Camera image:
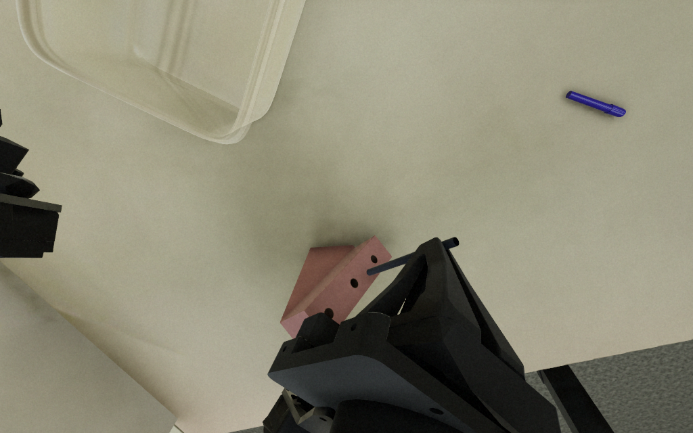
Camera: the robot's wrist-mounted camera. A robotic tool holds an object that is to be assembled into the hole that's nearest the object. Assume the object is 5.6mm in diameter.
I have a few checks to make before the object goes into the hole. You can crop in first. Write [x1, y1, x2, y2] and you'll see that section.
[310, 230, 410, 330]
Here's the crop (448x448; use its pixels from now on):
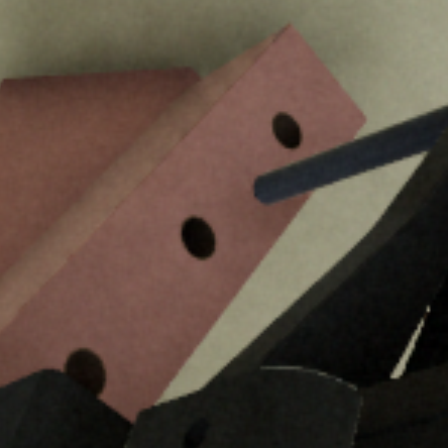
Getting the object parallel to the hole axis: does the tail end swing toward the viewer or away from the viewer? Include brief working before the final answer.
If it were straight, the object would be seen about 46° from end-on
It's seen about 40° from end-on
Its tail end leans 46 - 40 = 6° toward the viewer, so its leading end points away from the viewer
Answer: away
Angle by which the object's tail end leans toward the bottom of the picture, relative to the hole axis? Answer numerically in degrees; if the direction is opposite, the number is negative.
5
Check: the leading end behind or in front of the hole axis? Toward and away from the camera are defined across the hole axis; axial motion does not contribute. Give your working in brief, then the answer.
Leading end at [264, 190], hole at [198, 237]
Gap along the axis ≈ 25.3 mm
Pushed straight in, it lands at [180, 233]
Its miss has a component of 14.4 px toward the viewer
Scale that way ≈ 3.85 px/mm
Offset = 14.4 / 3.85 = 3.7 mm
Answer: in front
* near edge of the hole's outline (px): [184, 244]
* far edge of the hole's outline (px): [211, 230]
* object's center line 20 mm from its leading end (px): [337, 163]
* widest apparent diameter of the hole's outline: 42 px
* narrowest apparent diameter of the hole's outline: 30 px
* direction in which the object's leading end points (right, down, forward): [-0.55, 0.37, 0.75]
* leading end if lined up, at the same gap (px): [283, 195]
